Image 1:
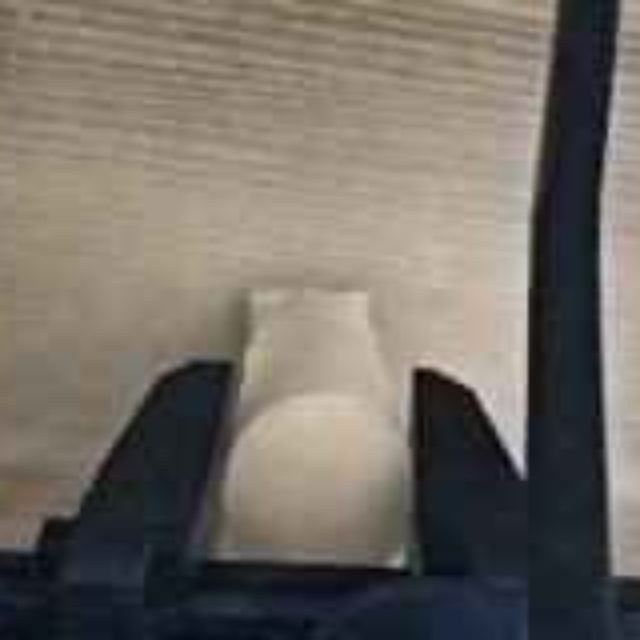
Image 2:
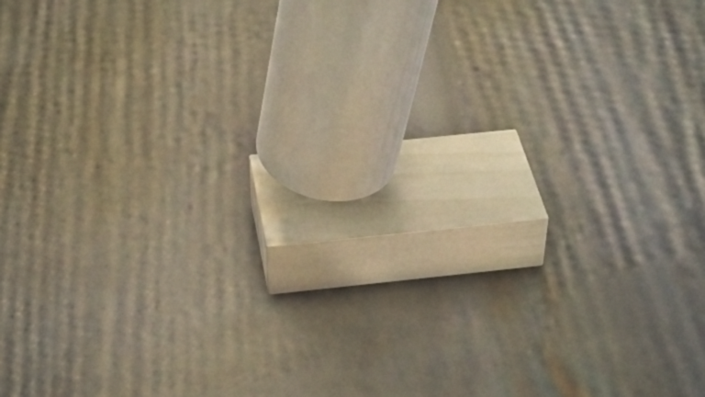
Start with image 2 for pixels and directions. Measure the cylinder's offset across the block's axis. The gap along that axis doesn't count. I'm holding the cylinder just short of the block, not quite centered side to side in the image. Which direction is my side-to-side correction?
Rightward.
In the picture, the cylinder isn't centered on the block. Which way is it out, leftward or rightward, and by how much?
Leftward, 14.9 mm
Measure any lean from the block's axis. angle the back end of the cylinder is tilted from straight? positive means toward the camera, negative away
+2°
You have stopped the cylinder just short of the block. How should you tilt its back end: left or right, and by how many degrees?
Left, 9°
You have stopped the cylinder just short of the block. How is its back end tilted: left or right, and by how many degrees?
Right, 9°
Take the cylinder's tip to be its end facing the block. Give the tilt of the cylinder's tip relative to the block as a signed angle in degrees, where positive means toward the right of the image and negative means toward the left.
-9°
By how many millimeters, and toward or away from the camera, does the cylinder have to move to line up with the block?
2.3 mm away from the camera.
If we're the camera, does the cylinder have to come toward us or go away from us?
away from us
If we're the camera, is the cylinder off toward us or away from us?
toward us
